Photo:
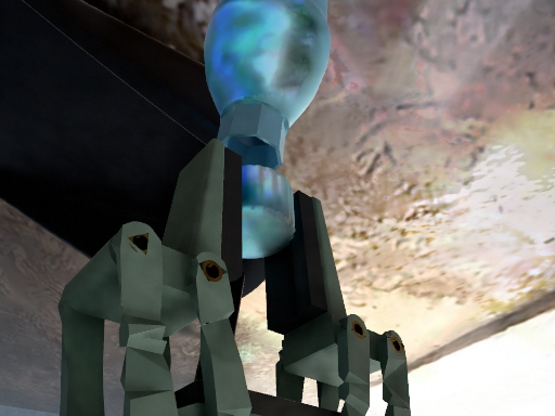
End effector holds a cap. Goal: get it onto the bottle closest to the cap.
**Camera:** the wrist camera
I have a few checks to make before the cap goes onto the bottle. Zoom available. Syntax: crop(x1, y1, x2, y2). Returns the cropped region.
crop(160, 80, 340, 260)
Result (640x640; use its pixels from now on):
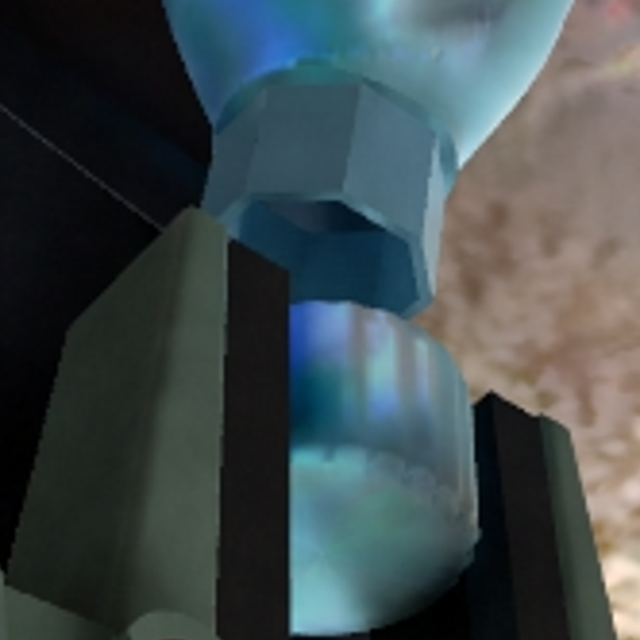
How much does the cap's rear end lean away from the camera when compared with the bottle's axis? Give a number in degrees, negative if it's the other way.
-7
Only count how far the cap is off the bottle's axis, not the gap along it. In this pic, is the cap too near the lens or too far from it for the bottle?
Too far
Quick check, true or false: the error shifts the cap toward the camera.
False
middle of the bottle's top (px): (314,272)
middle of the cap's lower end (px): (321,405)
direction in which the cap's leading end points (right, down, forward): [-0.04, -0.76, 0.64]
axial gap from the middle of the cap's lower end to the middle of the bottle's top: 13 mm
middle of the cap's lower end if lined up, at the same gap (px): (297,366)
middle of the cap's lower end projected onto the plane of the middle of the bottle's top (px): (336,311)
